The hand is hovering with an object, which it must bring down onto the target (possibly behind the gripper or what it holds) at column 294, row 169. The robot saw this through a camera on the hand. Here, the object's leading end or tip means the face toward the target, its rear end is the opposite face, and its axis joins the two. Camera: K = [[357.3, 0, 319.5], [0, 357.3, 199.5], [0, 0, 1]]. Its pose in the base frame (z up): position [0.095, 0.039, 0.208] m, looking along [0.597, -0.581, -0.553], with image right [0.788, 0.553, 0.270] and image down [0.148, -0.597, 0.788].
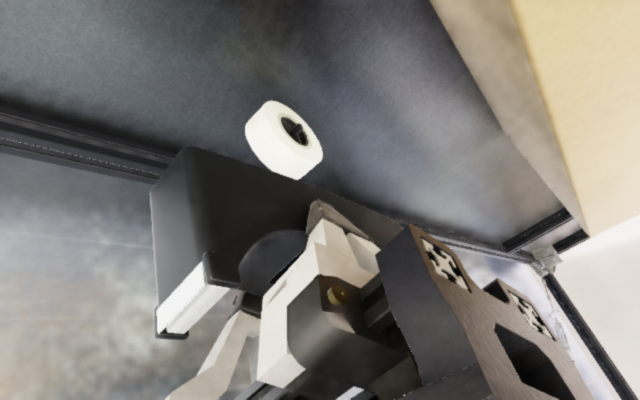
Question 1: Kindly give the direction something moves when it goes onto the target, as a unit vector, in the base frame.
[0.00, 0.00, -1.00]
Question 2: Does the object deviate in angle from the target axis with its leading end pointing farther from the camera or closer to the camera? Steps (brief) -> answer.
Leading end at [297, 220]
10 mm back along its center line: [302, 233]
If it were straight, that would be at [301, 235]
The difference has a component of 1.2 px closer to the camera
At about 0.91 px/mm, that's 1.2 / 0.91 = 1.3 mm
Its rear end leans asin(1.3 / 10) = 7° that way, so its leading end points farther from the camera
Final answer: farther
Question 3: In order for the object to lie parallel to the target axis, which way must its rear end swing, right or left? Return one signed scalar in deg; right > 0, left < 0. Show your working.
Leading end at [297, 220]
10 mm back along its center line: [302, 233]
If it were straight, that would be at [301, 235]
The difference has a component of 1.4 px right
At about 1.86 px/mm, that's 1.4 / 1.86 = 0.8 mm
Its rear end leans asin(0.8 / 10) = 5° that way, so its leading end points left
Final answer: -5
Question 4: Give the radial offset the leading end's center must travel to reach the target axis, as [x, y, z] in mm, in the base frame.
[4.9, 5.2, 0.0]
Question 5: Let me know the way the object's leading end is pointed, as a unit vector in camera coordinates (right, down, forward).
[-0.33, -0.69, 0.65]
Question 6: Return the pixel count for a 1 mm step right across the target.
1.6
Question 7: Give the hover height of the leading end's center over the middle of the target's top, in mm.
35.1
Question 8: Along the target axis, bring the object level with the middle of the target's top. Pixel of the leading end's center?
[283, 173]
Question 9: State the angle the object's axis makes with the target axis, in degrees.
9
